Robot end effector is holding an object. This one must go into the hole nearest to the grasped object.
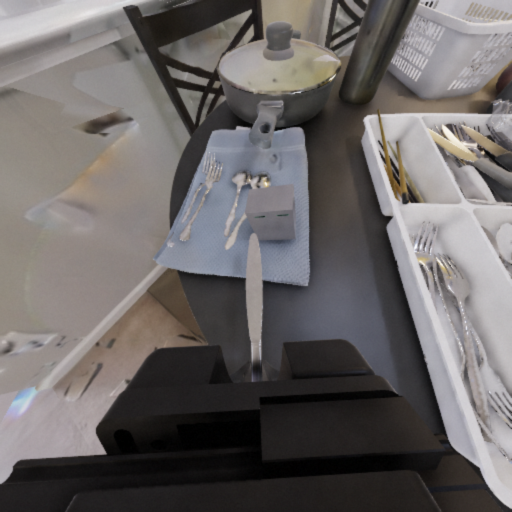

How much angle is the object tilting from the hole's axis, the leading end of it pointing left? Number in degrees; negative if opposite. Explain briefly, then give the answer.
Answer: Leading end at [253, 233]
50 mm back along its center line: [254, 273]
If it were straight, that would be at [247, 273]
The difference has a component of 7.0 px right
At about 0.94 px/mm, that's 7.0 / 0.94 = 7.4 mm
Its back end leans asin(7.4 / 50) = 9° that way, so its leading end points left
Answer: 9
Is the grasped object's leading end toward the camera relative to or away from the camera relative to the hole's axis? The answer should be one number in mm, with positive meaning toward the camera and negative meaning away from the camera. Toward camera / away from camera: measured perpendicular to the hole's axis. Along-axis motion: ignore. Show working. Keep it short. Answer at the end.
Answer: Leading end at [253, 233], hole at [259, 216]
Gap along the axis ≈ 19.5 mm
Pushed straight in, it lands at [255, 219]
Its miss has a component of 3.6 px away from the camera
Scale that way ≈ 0.51 px/mm
Offset = 3.6 / 0.51 = 7.1 mm
Answer: -7.1
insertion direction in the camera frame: [0.12, -0.90, 0.41]
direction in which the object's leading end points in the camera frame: [-0.03, -0.92, 0.40]
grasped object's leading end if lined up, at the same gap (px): [257, 230]
